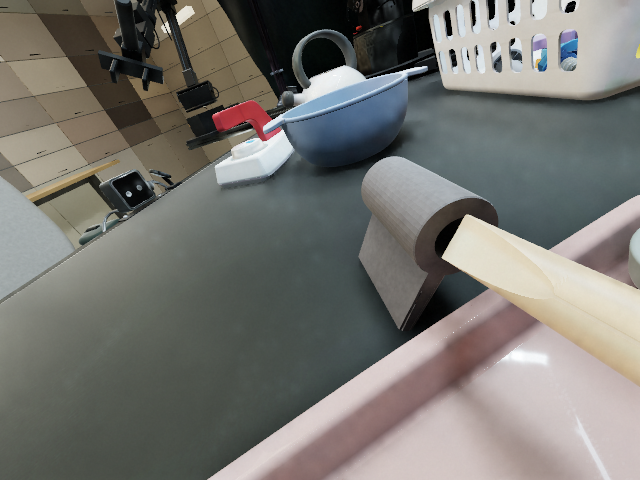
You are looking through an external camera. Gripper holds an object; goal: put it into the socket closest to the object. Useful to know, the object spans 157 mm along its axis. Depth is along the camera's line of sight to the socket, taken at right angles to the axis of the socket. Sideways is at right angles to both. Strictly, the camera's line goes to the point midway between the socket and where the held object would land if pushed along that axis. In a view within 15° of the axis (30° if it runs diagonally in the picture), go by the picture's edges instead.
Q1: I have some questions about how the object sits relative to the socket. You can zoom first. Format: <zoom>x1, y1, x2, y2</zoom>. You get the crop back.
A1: <zoom>370, 140, 640, 410</zoom>
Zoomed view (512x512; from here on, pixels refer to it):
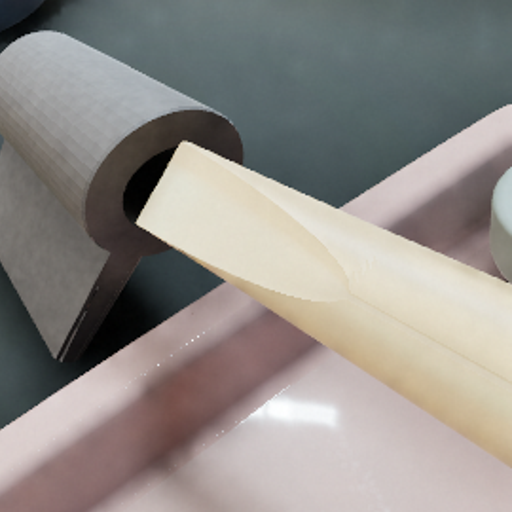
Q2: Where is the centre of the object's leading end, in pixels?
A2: (163,184)
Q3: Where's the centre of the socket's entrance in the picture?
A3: (164,189)
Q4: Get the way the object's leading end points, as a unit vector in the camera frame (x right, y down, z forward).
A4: [-0.33, -0.42, 0.84]
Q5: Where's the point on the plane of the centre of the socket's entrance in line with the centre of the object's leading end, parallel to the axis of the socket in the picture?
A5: (149,173)
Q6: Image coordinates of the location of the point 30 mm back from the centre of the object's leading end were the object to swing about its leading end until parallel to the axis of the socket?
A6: (377,351)
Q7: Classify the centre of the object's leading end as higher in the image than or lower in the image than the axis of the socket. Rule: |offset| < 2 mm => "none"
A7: none
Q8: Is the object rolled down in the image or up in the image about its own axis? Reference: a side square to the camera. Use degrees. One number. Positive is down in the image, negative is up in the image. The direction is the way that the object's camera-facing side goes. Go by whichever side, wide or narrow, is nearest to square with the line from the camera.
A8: 8
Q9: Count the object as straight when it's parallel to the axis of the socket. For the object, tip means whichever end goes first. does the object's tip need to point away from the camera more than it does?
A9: yes
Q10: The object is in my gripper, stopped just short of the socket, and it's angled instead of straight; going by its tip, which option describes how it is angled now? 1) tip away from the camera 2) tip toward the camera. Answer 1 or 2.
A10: 2
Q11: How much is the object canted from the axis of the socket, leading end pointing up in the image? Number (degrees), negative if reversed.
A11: -8
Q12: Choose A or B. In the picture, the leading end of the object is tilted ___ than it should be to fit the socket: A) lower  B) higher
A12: A
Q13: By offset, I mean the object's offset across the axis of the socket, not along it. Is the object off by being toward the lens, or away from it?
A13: Toward the lens, 4.3 mm.
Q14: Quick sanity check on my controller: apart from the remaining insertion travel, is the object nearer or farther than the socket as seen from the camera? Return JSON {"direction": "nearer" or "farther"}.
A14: {"direction": "nearer"}
